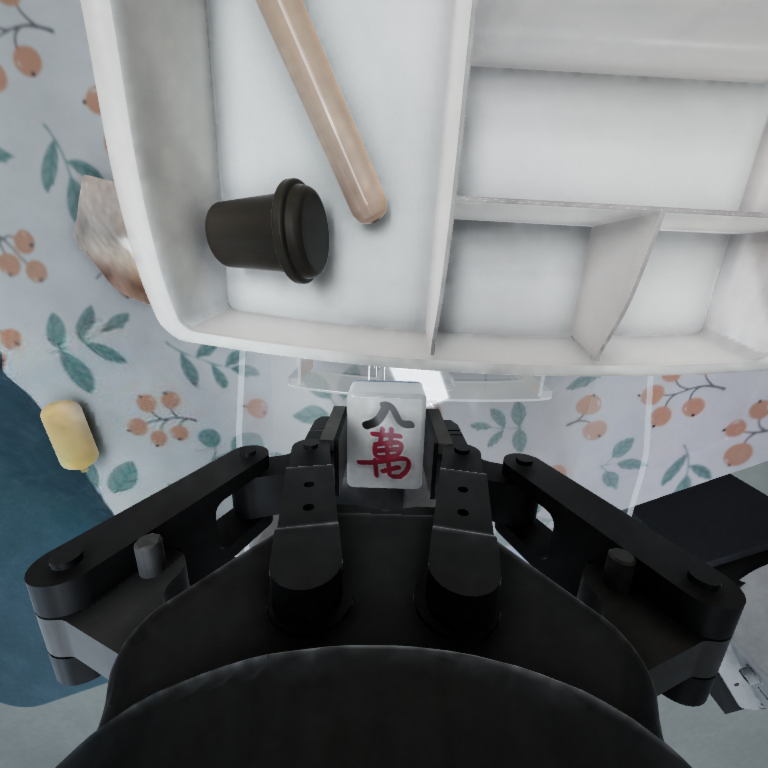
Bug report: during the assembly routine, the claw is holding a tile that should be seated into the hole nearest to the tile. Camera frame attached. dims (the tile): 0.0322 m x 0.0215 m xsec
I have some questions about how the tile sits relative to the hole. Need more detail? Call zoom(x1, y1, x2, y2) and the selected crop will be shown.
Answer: zoom(290, 340, 480, 530)
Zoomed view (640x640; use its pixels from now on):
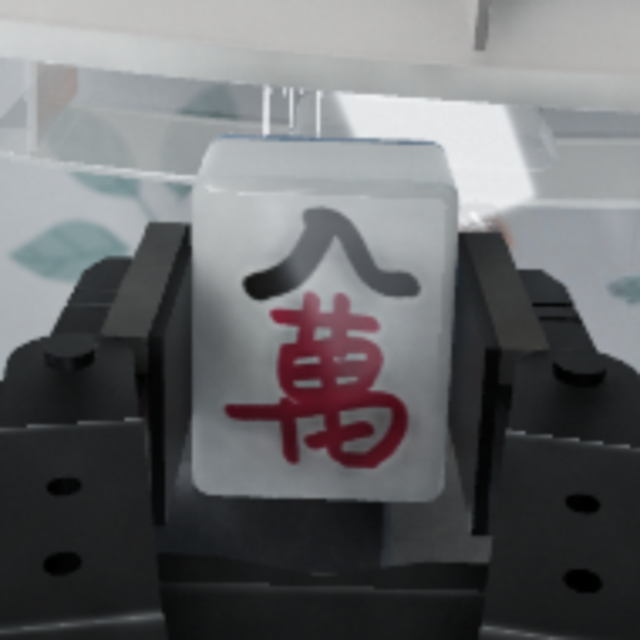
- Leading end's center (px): (318, 460)
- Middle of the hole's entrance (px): (262, 514)
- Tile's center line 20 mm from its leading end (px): (322, 324)
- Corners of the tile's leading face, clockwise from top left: (210, 418), (429, 425), (441, 507), (193, 499)
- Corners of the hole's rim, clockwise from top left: (146, 461), (386, 469), (395, 574), (120, 565)
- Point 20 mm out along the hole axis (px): (265, 383)
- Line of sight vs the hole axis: 56°
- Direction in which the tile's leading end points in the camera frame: [-0.02, 0.96, 0.27]
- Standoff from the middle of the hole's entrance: 7.6 mm
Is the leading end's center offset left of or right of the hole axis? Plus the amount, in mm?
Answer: 7.4 mm right
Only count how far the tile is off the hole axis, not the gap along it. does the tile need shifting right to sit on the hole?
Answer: no
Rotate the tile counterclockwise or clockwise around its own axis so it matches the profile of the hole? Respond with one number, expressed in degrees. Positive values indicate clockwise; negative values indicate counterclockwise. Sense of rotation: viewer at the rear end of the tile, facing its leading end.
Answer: -1
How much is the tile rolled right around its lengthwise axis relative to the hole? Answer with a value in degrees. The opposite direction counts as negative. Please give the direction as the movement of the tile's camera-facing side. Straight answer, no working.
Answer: -1
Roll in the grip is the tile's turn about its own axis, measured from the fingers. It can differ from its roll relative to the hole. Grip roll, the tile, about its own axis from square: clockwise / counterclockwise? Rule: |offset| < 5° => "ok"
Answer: ok
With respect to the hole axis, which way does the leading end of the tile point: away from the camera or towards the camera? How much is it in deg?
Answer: 2° towards
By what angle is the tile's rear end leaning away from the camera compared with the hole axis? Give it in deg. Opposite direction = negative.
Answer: 2
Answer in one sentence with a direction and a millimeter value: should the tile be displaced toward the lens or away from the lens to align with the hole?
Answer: It should be displaced 1.7 mm toward the lens.
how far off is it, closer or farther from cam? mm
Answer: farther, 1.7 mm
